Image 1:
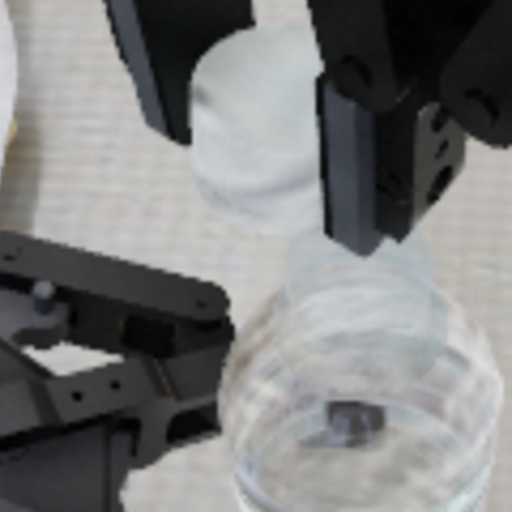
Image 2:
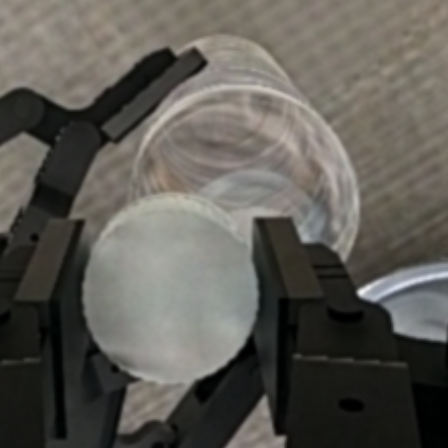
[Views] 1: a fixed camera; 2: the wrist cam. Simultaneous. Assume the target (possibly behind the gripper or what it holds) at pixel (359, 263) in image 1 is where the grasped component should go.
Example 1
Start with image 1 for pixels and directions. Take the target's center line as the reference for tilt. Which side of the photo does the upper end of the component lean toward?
The right.
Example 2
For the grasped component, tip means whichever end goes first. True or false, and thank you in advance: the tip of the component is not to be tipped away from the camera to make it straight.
False
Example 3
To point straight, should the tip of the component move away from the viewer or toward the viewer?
away
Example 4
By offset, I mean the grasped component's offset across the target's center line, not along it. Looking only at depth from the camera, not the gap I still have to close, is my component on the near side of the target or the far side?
It's on the far side.
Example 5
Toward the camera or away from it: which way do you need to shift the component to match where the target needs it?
Toward
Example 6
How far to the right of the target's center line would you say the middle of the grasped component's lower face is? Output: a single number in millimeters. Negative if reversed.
-11
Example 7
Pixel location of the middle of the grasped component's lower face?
(286, 166)
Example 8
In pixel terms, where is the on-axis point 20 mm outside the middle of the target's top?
(359, 181)
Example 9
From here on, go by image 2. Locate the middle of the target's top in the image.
(255, 267)
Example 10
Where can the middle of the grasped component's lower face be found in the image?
(171, 275)
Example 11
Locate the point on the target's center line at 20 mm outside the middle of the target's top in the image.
(264, 307)
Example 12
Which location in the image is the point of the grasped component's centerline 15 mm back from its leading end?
(169, 296)
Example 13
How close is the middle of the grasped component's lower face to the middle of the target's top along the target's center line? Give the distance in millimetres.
10 mm
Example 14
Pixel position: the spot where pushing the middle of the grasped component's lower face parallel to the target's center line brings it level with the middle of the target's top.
(172, 257)
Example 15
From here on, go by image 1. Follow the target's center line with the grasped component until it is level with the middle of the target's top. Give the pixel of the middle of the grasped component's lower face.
(289, 208)
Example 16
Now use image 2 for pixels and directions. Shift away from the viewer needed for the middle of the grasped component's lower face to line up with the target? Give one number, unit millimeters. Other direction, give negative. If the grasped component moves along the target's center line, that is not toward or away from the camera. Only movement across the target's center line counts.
3
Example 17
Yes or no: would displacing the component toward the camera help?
No
